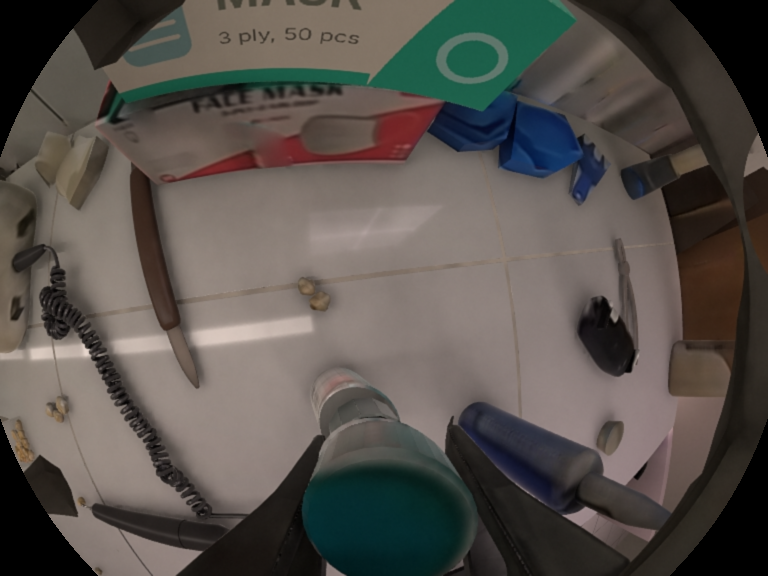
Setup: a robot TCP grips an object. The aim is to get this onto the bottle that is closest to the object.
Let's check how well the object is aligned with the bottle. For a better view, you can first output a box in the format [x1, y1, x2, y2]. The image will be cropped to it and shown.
[270, 346, 500, 576]
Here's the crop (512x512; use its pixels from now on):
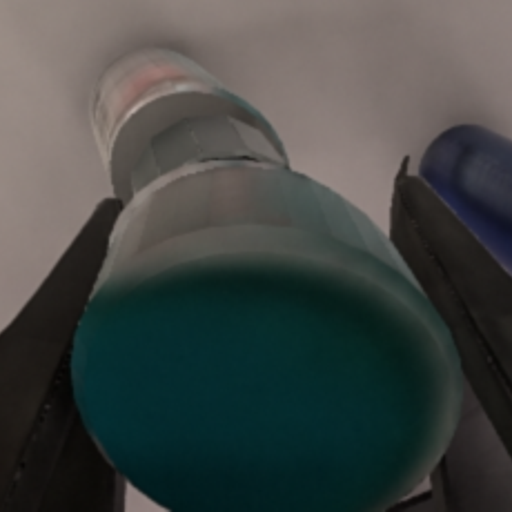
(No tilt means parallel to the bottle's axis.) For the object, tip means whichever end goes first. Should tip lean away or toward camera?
toward
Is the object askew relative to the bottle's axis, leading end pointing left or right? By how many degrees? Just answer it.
Right, 12.3°
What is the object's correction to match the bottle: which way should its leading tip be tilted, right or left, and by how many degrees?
Left, 12.3 degrees
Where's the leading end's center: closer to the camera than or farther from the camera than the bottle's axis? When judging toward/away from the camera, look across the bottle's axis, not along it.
Closer
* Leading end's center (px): [256, 312]
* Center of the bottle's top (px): [227, 228]
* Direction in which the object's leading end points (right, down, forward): [0.03, 0.19, 0.98]
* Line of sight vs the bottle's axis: 30.1°
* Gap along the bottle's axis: 33 mm
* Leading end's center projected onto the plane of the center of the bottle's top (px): [209, 206]
